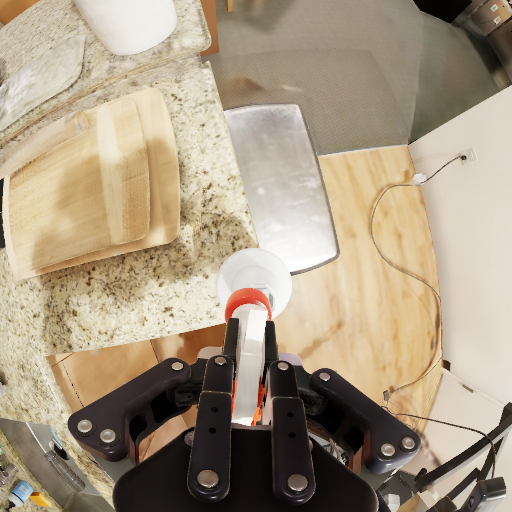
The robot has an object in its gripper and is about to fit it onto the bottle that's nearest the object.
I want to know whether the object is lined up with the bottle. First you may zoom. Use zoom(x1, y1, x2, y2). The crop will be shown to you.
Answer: zoom(190, 270, 340, 420)
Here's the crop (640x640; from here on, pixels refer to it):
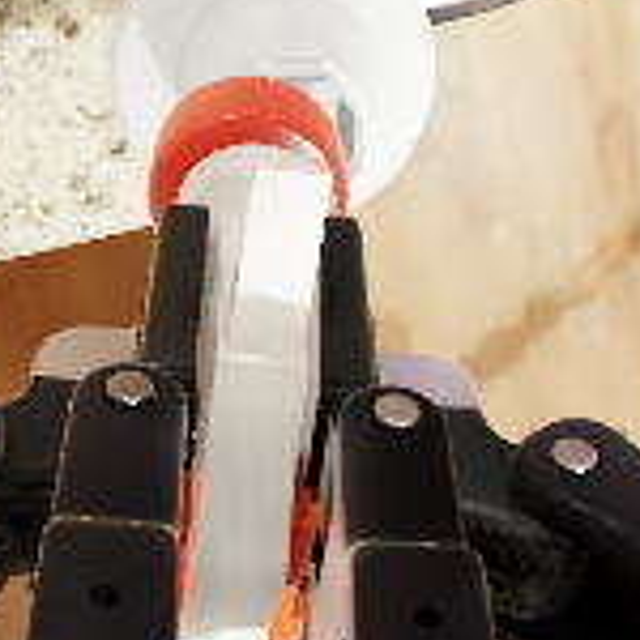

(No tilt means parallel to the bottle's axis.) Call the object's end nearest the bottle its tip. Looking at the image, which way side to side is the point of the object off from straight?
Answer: Right

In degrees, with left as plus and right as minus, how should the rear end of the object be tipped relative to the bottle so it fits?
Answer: -2°

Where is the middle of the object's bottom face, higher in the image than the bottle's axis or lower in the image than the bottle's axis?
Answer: Lower

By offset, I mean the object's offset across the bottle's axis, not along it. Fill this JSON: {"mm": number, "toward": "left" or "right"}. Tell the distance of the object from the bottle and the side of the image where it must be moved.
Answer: {"mm": 9.3, "toward": "right"}

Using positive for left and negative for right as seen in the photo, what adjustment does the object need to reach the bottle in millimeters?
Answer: -9.3 mm

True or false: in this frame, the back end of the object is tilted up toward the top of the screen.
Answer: False

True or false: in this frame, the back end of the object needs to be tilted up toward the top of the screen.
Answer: True
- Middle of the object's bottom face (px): [248, 163]
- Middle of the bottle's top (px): [298, 145]
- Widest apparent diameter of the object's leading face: 190 px
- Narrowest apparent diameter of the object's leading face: 168 px

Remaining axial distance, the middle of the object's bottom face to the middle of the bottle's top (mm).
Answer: Hard to tell when looking along the axis: roughly 0 to 15 mm. A side view would help.
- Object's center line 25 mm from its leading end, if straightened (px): [253, 201]
